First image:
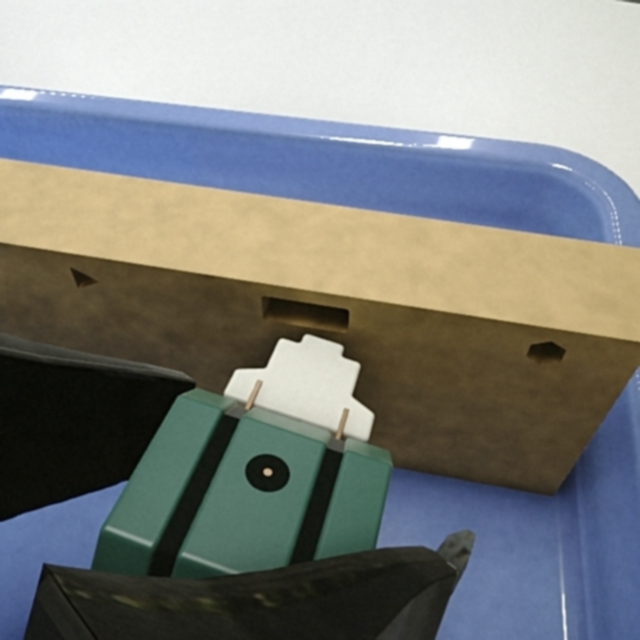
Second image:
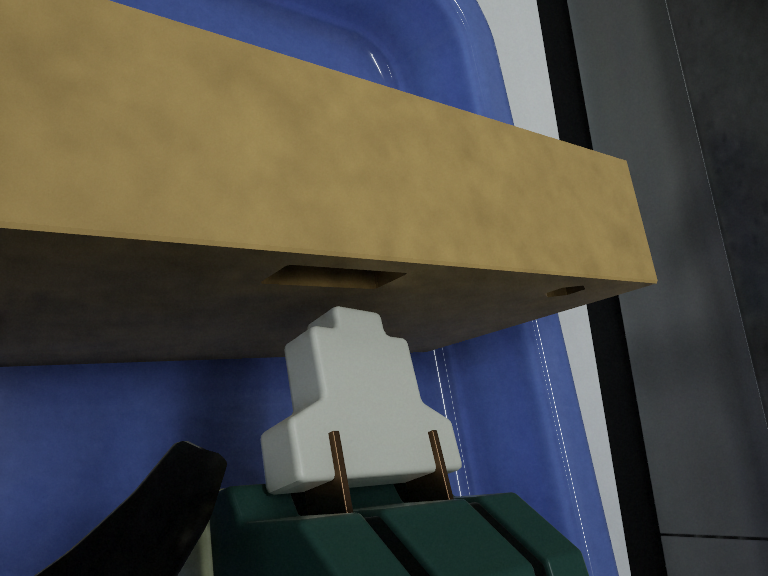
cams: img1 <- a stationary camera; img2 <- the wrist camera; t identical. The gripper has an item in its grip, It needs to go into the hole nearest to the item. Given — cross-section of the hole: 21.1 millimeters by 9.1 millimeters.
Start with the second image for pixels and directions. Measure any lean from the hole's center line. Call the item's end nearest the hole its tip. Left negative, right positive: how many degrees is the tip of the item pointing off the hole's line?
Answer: -4°

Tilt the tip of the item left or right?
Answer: Right

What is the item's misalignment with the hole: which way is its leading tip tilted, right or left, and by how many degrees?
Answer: Left, 4 degrees

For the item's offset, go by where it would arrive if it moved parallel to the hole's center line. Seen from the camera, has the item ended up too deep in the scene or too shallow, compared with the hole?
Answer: Too deep

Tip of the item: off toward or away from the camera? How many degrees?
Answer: Away, 12°

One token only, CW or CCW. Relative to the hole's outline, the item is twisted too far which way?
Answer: CW

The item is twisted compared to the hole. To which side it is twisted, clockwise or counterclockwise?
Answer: Clockwise
